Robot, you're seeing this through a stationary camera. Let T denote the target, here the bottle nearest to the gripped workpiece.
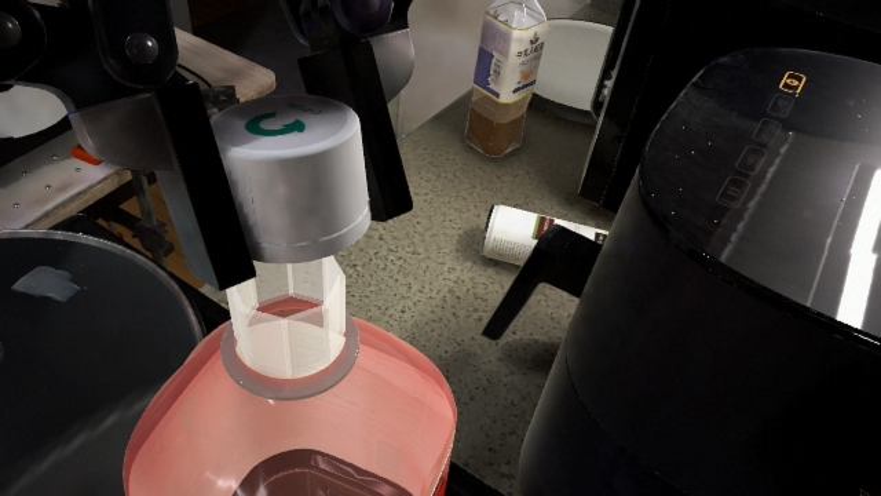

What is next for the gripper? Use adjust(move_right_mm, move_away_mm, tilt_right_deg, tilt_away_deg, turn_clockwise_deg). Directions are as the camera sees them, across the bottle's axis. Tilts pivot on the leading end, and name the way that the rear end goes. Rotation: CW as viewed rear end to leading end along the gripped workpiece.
adjust(-3.2, -2.9, 5, -11, 0)
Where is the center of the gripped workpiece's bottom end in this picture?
(296, 222)
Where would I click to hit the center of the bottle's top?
(284, 277)
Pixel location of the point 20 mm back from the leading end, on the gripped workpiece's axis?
(283, 135)
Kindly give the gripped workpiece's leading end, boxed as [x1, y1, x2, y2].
[220, 186, 371, 264]
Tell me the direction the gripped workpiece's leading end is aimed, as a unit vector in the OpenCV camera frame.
[0.01, 0.83, 0.56]
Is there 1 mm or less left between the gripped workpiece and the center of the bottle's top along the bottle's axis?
no
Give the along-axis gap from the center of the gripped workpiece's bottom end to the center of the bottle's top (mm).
14 mm
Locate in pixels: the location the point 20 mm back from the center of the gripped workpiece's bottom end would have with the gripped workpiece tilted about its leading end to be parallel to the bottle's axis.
(292, 145)
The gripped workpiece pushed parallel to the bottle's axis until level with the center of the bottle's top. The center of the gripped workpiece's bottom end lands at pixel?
(298, 267)
